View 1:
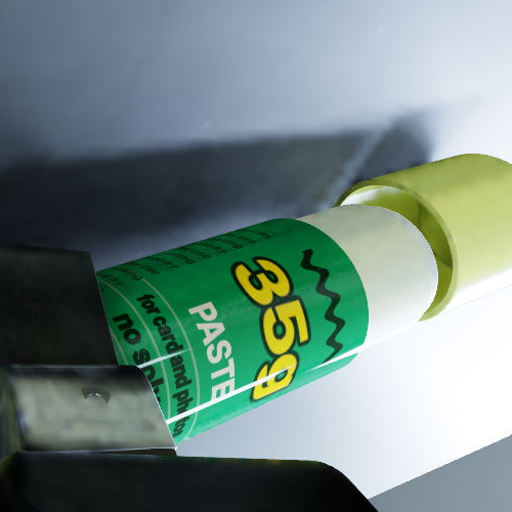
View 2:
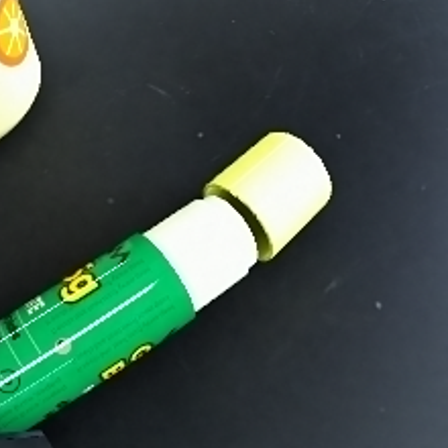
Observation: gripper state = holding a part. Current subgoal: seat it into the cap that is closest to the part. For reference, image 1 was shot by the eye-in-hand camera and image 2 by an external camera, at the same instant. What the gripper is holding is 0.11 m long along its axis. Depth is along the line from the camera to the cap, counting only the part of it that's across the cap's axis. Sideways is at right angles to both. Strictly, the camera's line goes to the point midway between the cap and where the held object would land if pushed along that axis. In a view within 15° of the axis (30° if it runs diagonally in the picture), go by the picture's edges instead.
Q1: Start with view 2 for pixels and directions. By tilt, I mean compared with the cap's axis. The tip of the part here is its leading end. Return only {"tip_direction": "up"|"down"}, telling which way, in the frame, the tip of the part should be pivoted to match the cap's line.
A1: {"tip_direction": "up"}

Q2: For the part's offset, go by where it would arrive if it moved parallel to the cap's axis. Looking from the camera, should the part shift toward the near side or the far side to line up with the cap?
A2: Far side
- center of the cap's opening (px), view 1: (387, 251)
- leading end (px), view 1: (378, 264)
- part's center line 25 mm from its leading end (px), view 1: (296, 295)
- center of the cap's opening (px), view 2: (236, 223)
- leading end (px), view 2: (230, 230)
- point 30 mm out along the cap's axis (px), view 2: (164, 286)
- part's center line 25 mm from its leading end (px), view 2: (164, 276)
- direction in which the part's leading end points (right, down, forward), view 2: [0.82, -0.52, 0.22]
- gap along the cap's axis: 3.7 mm
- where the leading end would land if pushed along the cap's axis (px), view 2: (239, 222)
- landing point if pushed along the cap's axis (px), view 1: (391, 260)
